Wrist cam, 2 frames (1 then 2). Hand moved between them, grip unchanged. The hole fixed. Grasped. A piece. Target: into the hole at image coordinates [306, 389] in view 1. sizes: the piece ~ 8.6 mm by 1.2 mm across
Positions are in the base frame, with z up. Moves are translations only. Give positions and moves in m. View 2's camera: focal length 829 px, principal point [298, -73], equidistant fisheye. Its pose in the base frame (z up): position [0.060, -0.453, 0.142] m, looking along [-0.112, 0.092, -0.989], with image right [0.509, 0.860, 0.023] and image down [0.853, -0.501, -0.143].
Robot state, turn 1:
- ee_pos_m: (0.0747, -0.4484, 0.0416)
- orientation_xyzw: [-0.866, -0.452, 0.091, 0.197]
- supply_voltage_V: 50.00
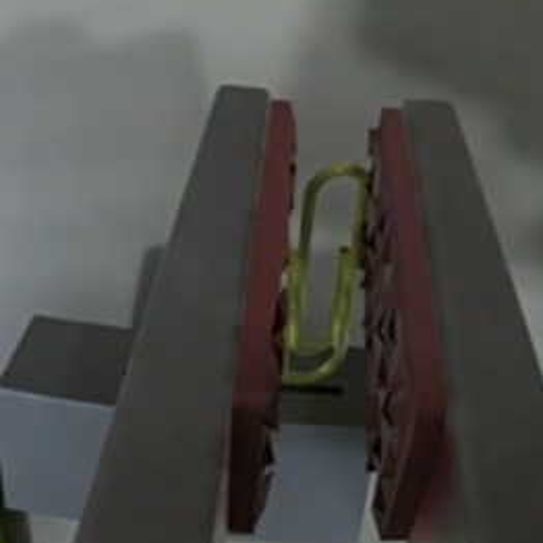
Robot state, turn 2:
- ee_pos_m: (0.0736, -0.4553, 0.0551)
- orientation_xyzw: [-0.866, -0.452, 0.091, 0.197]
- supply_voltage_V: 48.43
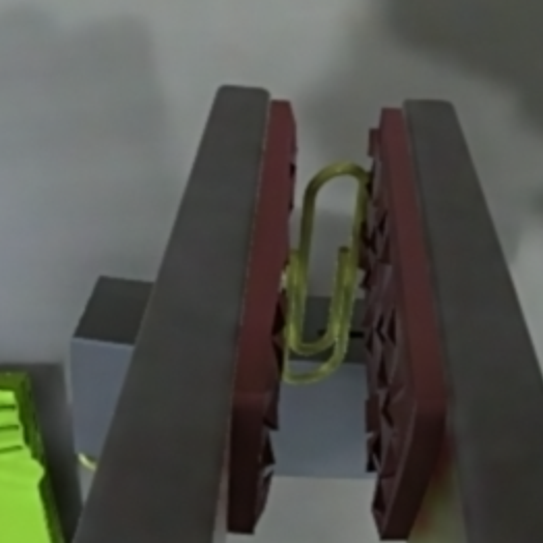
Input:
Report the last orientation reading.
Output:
[-0.866, -0.452, 0.091, 0.197]
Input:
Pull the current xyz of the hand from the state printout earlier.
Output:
(0.0736, -0.4553, 0.0551)
